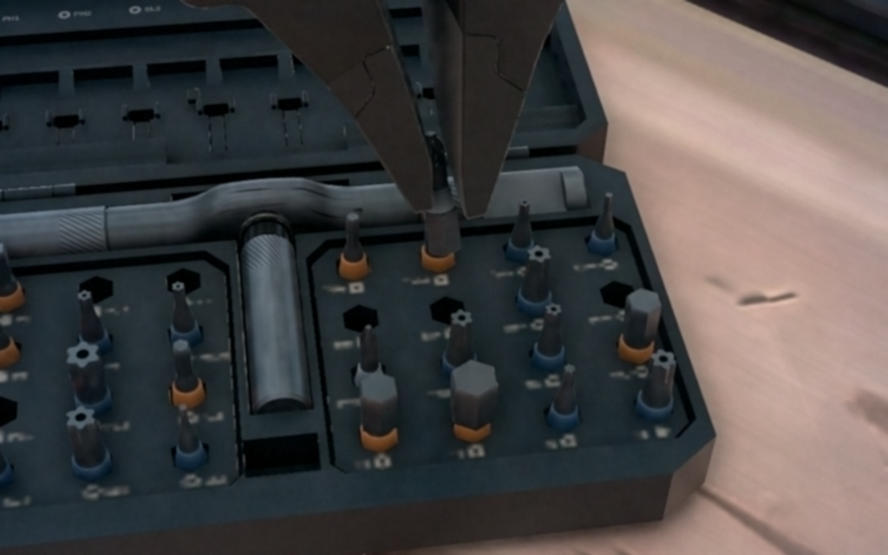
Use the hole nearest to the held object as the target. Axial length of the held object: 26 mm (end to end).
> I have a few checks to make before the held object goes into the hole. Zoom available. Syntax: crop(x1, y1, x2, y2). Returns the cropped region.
crop(290, 80, 560, 350)
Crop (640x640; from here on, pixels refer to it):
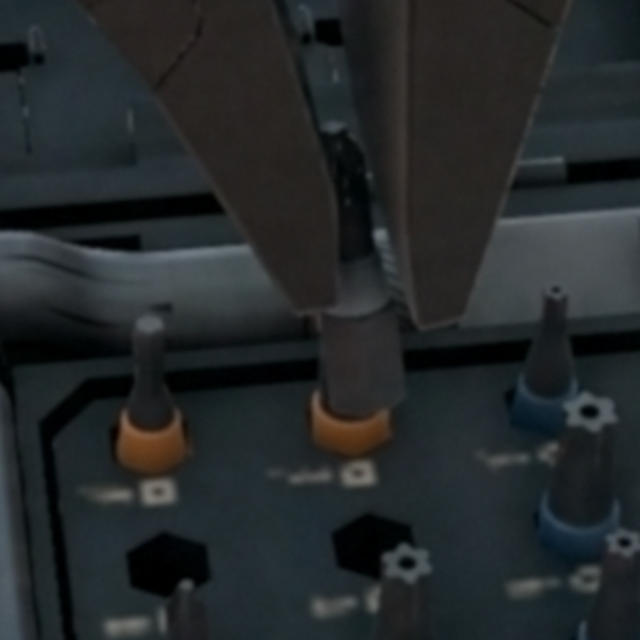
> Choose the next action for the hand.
Swing the held object's upper end 8° right and 14° toward the camera, pivoting on its bottom. Shift the held object 1.1 mm right and 3.0 mm toward the camera. Then slide it straight in.
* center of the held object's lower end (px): [367, 397]
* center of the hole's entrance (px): [375, 546]
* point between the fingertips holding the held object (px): [360, 295]
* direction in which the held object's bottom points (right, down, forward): [0.11, 0.84, 0.53]
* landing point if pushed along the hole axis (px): [363, 520]
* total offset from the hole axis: 3.2 mm
